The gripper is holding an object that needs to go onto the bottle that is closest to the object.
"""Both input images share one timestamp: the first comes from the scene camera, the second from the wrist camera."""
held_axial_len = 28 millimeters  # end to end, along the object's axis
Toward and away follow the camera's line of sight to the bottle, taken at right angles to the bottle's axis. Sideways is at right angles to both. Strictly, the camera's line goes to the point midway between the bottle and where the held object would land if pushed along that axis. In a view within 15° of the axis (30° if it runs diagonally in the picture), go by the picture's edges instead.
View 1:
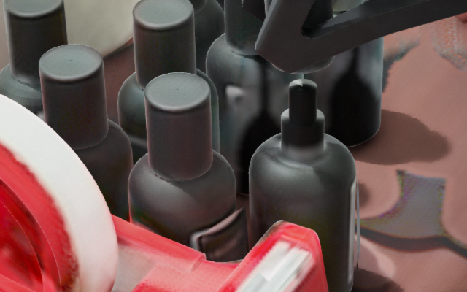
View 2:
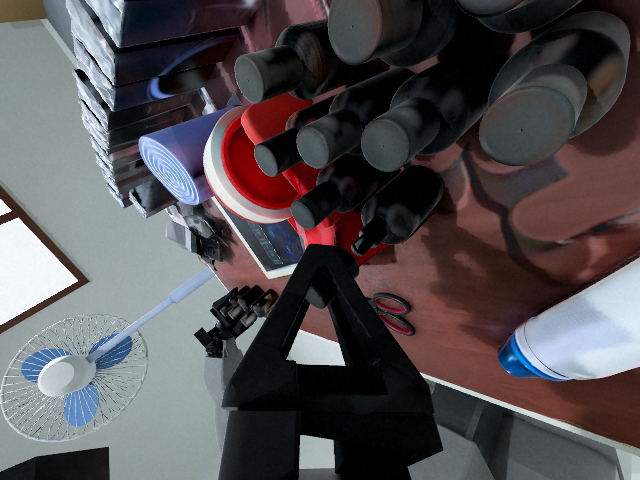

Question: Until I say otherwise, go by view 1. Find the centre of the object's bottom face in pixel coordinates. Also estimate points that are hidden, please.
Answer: [302, 56]

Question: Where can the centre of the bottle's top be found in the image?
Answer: [302, 86]

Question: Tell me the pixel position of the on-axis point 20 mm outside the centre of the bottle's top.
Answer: [303, 33]

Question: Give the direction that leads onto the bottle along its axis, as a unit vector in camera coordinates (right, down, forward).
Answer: [0.02, 0.81, 0.59]

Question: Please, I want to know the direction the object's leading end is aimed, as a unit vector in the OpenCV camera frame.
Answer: [0.08, 0.81, 0.58]

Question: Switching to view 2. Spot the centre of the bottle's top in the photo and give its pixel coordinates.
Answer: [357, 250]

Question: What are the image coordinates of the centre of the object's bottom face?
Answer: [345, 261]

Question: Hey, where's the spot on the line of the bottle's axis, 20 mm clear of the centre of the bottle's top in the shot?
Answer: [336, 271]

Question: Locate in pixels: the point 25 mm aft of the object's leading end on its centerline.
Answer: [314, 289]

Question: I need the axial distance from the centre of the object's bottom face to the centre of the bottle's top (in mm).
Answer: 12 mm

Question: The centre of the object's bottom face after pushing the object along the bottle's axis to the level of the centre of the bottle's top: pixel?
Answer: [356, 250]

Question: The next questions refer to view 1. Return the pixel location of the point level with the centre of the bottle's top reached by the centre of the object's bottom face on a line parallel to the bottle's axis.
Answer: [302, 87]

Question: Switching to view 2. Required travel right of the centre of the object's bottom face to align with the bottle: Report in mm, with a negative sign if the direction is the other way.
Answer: 0

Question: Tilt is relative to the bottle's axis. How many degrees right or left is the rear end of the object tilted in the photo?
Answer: 3.3° left.

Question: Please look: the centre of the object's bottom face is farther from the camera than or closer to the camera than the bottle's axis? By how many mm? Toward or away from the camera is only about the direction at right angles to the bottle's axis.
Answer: 0 mm
